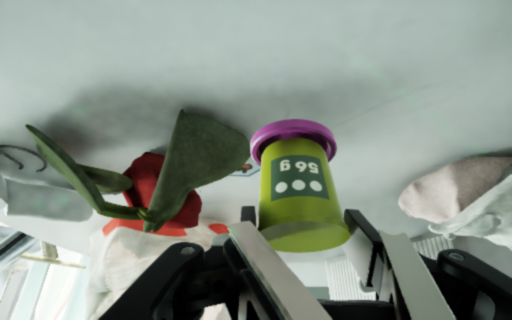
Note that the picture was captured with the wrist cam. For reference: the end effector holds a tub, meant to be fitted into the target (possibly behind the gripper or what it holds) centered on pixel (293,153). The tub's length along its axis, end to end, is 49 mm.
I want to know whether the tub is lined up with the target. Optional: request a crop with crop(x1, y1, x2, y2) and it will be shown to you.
crop(200, 80, 400, 280)
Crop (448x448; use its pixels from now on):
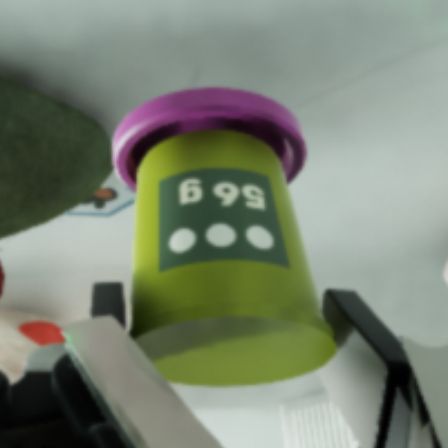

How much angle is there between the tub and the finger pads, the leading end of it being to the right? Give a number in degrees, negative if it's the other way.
0

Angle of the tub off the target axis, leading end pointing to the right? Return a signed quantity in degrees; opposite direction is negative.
-1

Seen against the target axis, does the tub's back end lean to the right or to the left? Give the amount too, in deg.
1° right

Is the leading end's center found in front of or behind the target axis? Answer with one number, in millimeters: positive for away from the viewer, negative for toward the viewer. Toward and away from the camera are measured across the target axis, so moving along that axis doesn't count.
0.3

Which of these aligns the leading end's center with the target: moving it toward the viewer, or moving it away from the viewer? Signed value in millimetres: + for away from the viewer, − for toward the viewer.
-0.3

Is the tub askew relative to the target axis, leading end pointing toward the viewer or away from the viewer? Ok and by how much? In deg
2° away

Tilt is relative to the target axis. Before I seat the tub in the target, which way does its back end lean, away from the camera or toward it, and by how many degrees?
Toward the camera, by 2 degrees.
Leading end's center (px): (208, 170)
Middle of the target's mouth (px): (208, 165)
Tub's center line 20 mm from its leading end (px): (212, 238)
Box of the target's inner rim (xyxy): [127, 118, 291, 204]
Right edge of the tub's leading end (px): (281, 166)
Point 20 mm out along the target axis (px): (211, 235)
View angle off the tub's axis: 57°
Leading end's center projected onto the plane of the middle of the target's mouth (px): (208, 166)
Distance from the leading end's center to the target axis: 0.3 mm
